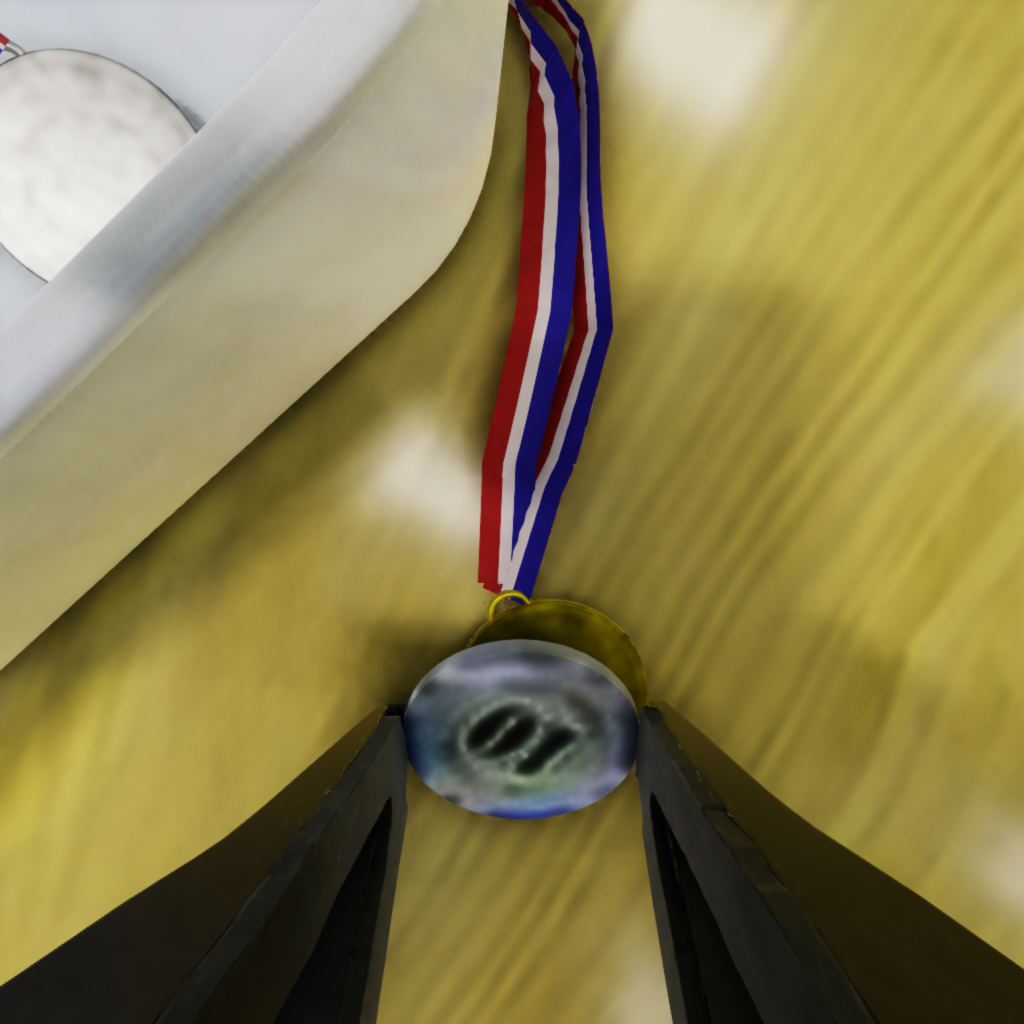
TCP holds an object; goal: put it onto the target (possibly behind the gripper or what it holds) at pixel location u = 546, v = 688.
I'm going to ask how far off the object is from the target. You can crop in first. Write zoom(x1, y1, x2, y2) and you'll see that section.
zoom(230, 460, 660, 890)
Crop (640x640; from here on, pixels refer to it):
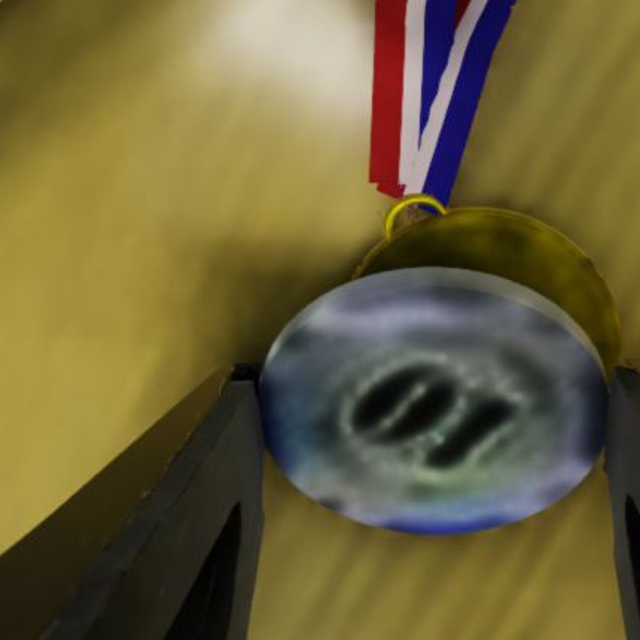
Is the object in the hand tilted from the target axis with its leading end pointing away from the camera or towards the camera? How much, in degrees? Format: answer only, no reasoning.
21° towards
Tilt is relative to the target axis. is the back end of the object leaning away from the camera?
yes
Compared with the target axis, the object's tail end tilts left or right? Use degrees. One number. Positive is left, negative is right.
-1
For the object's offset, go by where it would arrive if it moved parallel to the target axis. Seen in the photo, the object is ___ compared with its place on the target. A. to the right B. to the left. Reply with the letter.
B
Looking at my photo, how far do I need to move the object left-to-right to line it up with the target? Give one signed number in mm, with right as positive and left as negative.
+5 mm
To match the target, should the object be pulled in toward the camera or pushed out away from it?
Pulled in
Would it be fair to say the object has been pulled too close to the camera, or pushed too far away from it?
pushed
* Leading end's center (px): (433, 400)
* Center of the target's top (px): (471, 340)
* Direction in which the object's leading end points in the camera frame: [0.02, -0.45, 0.89]
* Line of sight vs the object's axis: 49°
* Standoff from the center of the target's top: 9 mm
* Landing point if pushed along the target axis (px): (434, 365)
